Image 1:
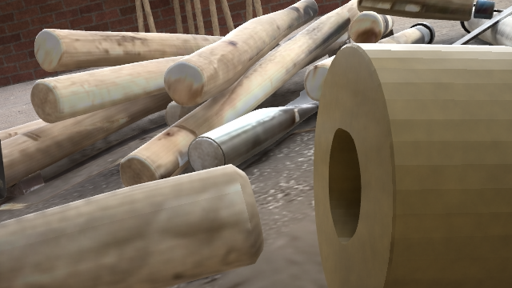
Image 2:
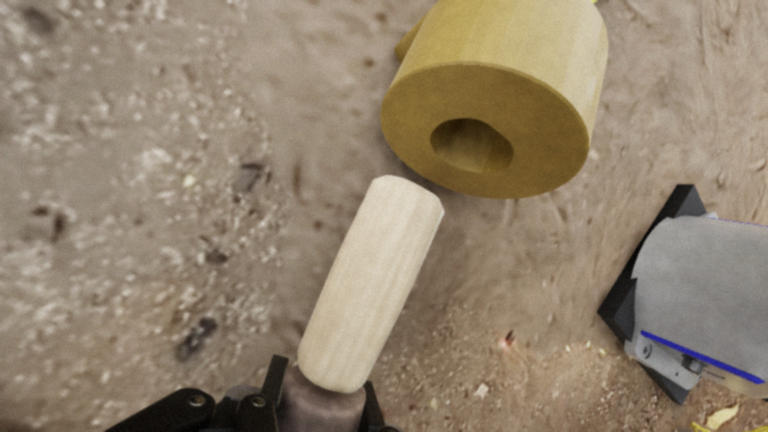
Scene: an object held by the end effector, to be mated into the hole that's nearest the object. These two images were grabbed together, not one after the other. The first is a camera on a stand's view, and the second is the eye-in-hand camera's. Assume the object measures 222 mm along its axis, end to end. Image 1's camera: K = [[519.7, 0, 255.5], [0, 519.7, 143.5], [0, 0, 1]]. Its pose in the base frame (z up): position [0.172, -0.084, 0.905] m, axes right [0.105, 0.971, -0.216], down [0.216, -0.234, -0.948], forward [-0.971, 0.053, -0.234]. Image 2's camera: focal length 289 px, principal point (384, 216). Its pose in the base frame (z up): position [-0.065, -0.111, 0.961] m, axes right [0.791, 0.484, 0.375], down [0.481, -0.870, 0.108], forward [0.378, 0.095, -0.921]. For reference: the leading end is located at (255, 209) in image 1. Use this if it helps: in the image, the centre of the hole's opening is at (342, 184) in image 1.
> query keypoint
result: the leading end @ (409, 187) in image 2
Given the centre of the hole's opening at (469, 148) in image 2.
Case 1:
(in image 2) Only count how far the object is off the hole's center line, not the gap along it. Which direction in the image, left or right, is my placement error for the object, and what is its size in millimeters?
Left, 20.2 mm
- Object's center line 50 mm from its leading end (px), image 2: (370, 285)
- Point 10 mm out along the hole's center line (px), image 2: (463, 165)
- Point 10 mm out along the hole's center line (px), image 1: (314, 184)
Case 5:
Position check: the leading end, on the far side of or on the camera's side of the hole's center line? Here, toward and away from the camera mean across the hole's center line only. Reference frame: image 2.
Far side
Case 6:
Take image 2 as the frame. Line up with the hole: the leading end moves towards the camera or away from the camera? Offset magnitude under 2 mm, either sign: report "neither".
Towards
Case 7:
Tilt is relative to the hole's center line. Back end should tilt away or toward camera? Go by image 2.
toward
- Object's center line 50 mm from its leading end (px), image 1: (120, 245)
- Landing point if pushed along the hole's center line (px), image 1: (329, 208)
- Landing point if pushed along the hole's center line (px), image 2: (429, 140)
